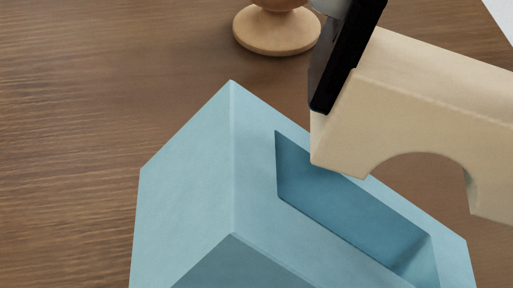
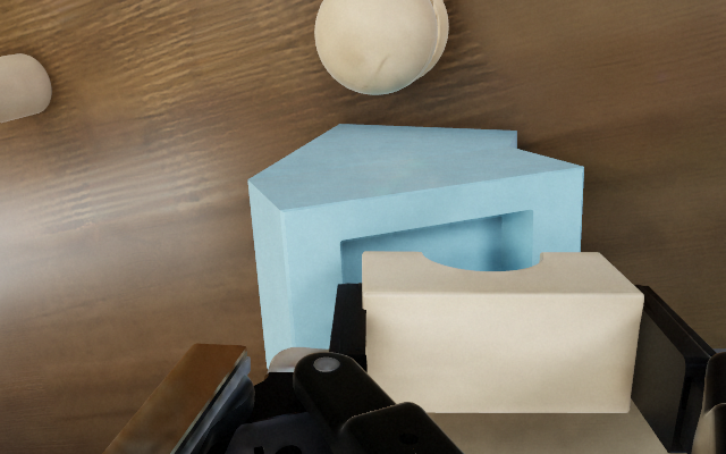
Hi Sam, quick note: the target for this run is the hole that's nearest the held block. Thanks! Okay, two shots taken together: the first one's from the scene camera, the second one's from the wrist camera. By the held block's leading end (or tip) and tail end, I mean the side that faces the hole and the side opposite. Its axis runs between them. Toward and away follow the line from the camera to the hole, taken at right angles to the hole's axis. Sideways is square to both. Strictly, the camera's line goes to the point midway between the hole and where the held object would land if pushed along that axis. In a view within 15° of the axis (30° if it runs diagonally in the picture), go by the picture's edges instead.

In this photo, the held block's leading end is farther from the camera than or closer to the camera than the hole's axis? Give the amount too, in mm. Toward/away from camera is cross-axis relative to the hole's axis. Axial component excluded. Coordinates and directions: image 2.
0.7 mm closer
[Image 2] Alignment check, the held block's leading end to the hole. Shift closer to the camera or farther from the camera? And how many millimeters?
0.7 mm farther
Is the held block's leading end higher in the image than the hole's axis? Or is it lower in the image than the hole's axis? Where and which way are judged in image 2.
lower
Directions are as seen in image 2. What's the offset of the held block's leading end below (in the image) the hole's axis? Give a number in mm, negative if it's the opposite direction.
+1.3
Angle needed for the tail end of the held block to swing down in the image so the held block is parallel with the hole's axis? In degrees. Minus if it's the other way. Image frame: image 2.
-13
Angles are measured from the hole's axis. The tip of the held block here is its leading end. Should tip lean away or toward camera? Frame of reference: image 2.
toward
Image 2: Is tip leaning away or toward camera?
away
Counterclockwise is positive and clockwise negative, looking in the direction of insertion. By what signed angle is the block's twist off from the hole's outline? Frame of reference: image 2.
-3°
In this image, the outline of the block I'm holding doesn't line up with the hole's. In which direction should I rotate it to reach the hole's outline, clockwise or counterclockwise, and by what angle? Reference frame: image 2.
Counterclockwise, 3°.
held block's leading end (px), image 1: (414, 165)
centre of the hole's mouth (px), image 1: (359, 217)
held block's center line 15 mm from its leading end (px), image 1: (437, 123)
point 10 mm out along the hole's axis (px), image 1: (384, 196)
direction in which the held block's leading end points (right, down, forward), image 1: [-0.34, 0.76, 0.55]
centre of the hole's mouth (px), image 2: (442, 273)
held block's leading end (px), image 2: (478, 303)
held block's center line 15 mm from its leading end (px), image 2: (488, 328)
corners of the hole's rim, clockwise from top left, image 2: (339, 240), (533, 209), (531, 301), (346, 341)
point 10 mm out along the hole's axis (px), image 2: (458, 284)
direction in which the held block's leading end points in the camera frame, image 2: [0.00, -0.28, 0.96]
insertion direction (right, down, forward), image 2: [-0.35, -0.25, 0.90]
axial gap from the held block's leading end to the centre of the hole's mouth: 23.1 mm
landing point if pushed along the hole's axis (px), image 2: (438, 275)
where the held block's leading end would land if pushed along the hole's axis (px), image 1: (355, 216)
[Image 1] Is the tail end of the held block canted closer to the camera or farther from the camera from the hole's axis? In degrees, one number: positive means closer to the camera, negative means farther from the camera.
+11
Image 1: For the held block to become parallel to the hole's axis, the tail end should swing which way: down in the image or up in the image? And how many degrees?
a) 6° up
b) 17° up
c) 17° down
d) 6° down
c
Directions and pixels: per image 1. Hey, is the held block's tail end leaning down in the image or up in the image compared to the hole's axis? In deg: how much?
17° up
